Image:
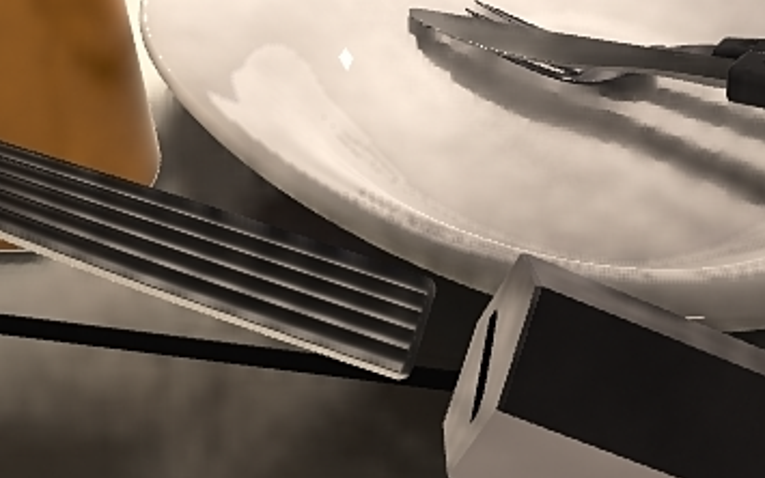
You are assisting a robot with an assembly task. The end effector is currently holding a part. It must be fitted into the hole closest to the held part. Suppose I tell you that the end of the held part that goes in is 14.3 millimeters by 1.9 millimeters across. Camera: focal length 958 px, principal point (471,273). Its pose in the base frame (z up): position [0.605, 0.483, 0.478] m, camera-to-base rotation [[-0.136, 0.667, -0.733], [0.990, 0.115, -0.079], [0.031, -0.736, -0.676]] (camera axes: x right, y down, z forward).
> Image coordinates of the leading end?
(424,328)

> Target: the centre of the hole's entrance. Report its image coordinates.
(485,360)

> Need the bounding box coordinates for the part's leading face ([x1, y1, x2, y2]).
[408, 282, 438, 381]

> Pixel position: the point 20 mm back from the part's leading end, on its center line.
(244,269)

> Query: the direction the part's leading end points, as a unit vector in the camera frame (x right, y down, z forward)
[0.95, 0.32, 0.06]

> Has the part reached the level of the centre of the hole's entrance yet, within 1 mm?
no

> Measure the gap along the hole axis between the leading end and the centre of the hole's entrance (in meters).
0.008 m

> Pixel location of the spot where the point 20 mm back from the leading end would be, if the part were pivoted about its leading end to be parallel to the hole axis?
(245,259)

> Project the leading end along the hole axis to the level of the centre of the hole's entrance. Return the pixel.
(490,354)

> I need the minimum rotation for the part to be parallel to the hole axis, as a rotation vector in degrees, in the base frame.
[-6, 1, 2]

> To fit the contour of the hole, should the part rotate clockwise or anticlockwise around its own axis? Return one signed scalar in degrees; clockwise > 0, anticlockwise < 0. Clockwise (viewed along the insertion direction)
-1.5

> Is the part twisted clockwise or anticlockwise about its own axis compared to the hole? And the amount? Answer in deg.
clockwise, 1.5°

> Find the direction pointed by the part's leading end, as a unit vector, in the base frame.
[0.04, 0.97, -0.25]

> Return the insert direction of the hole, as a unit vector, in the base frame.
[0.00, 0.94, -0.35]

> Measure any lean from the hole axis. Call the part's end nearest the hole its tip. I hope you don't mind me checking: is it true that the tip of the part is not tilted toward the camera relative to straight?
No

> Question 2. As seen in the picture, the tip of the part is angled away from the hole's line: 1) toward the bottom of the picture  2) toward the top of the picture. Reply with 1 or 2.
2

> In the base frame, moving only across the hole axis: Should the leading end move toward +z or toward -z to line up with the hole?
-z

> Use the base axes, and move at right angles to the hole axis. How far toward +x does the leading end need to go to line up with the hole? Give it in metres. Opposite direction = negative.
0.000

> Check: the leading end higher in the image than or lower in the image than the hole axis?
higher
